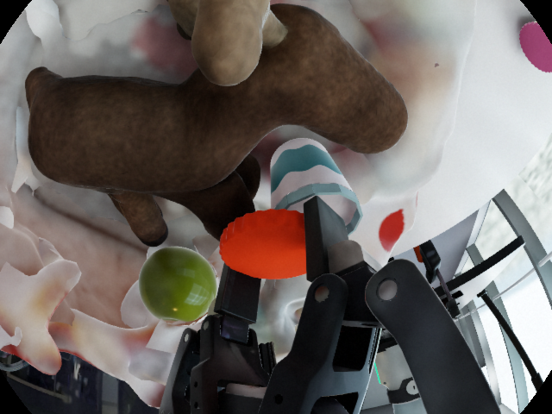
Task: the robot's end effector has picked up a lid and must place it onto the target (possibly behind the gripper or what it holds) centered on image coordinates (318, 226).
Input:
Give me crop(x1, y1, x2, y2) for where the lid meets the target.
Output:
crop(150, 70, 480, 400)
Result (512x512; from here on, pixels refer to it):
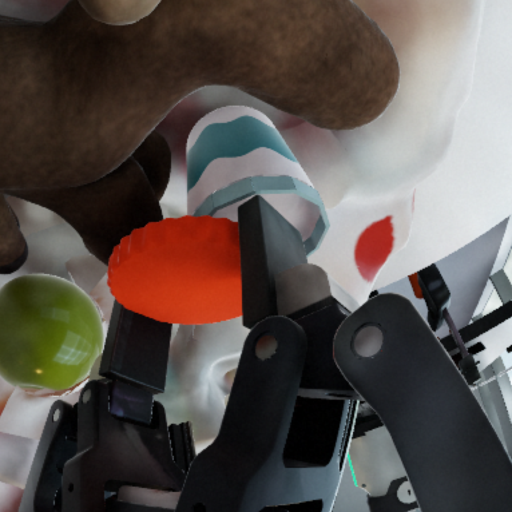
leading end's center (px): [194, 269]
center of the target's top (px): [260, 242]
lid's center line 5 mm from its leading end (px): [194, 283]
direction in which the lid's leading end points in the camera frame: [-0.03, -0.74, 0.67]
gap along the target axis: 0.0044 m
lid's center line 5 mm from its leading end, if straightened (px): [195, 283]
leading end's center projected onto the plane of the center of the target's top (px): [192, 257]
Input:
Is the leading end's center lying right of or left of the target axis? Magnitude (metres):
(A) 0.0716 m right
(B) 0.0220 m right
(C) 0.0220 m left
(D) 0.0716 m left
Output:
C
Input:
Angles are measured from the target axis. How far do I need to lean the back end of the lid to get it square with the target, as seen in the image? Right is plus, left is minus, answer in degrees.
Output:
4.3°
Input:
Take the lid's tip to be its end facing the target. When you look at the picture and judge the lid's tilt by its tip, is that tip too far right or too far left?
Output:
The tip is too far right.
